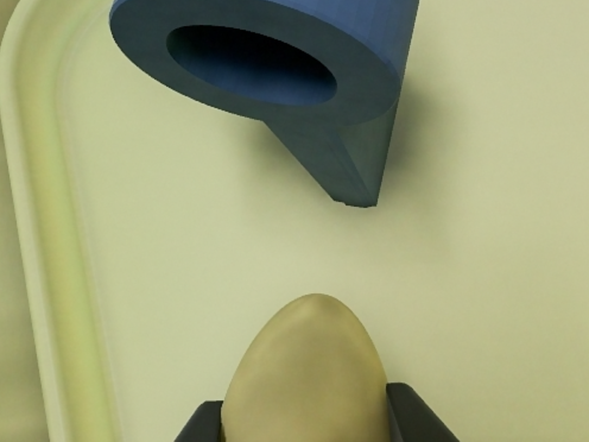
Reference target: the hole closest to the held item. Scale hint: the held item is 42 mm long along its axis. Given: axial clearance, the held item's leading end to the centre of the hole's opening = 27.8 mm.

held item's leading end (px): (320, 294)
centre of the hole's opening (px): (252, 67)
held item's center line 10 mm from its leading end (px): (314, 370)
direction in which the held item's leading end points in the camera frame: [0.10, -0.91, 0.40]
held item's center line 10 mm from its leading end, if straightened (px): (303, 369)
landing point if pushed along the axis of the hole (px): (362, 105)
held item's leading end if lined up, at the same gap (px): (200, 259)
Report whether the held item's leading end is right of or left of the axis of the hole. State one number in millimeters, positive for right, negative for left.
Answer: 16
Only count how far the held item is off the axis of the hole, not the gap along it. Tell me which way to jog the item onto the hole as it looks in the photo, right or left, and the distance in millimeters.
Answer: Left, 16 millimeters
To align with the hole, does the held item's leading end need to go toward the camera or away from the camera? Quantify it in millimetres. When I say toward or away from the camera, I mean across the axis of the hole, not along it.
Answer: 4 mm toward
